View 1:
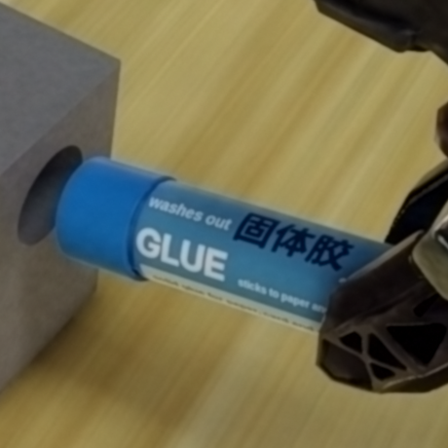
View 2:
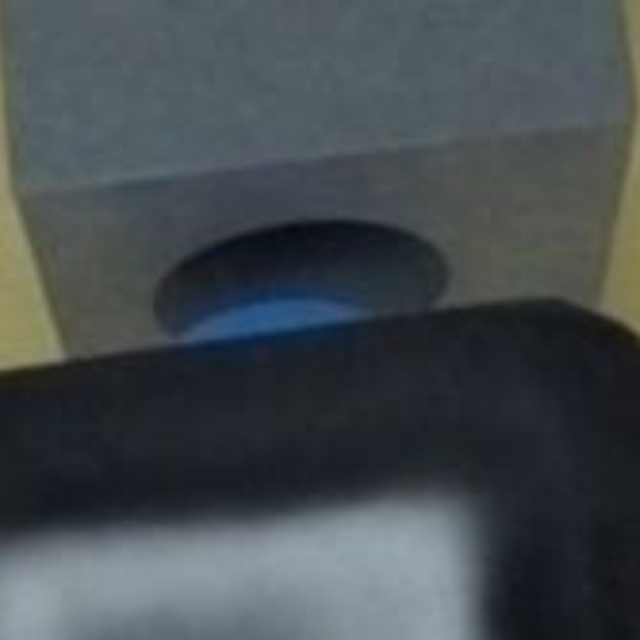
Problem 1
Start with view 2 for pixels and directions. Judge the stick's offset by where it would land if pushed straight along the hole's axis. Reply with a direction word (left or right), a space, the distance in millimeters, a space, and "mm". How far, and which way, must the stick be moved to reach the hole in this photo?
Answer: right 2 mm
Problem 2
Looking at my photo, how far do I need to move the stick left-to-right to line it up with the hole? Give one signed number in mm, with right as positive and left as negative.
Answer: +2 mm
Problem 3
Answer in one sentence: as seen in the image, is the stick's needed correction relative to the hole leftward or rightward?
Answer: Its needed correction is rightward.
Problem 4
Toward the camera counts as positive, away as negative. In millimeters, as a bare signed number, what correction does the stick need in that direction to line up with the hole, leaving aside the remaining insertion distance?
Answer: -5
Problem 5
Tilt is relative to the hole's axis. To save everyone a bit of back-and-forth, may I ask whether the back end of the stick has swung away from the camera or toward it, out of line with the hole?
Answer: Toward
